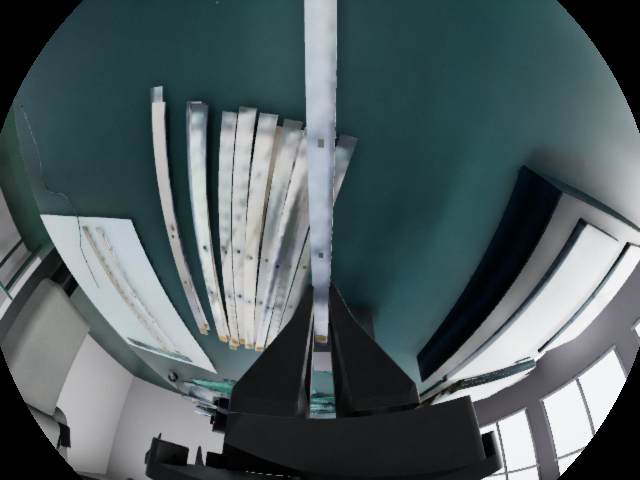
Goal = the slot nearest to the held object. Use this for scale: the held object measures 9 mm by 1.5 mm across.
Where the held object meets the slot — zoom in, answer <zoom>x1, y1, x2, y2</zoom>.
<zoom>280, 290, 380, 390</zoom>
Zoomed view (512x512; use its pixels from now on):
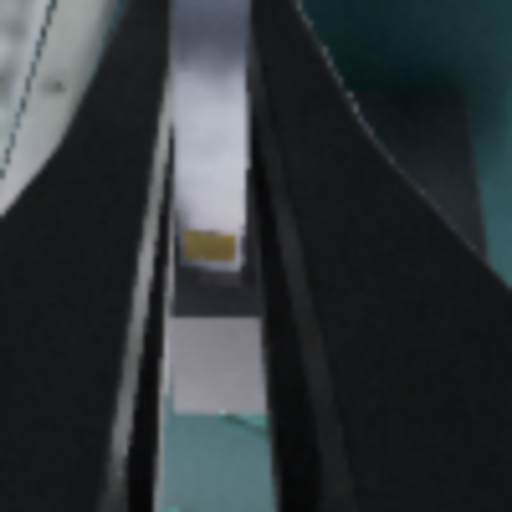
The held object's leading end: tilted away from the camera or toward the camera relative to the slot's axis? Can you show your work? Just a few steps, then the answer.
Leading end at (210, 265)
50 mm back along its center line: (210, 86)
If it were straight, that would be at (209, 66)
The difference has a component of 20.2 px toward the camera
At about 6.91 px/mm, that's 20.2 / 6.91 = 2.9 mm
Its tail end leans asin(2.9 / 50) = 3° that way, so its leading end points away from the camera
So: away
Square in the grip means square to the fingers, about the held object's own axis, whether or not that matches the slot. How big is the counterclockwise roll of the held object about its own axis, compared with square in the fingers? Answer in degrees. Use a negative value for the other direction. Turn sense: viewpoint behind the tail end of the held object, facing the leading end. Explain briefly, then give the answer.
Across its leading end, its midline runs from (180, 262) to (240, 267)
Square in the fingers, that would run from (179, 265) to (240, 264)
So it's rolled about 7° clockwise
So: -7
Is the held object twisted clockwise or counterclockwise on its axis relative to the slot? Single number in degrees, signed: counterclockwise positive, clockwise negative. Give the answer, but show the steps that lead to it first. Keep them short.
Across its leading end, its midline runs from (180, 262) to (240, 267)
Matched to the slot, that would run from (180, 264) to (240, 265)
So it's rolled about 5° clockwise
So: -5
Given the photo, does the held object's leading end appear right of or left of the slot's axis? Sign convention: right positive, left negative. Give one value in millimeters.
-3.8
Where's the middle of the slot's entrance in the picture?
(235, 277)
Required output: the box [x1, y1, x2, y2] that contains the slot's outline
[201, 269, 269, 285]
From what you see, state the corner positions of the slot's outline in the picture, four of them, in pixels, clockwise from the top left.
(202, 269), (268, 270), (269, 285), (201, 284)
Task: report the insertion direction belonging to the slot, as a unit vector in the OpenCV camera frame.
[0.00, 0.80, 0.61]
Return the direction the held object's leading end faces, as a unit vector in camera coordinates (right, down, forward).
[0.00, 0.76, 0.65]
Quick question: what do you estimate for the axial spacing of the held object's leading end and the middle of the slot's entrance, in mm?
3.8 mm
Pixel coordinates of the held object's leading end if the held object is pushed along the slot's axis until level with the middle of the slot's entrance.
(210, 276)
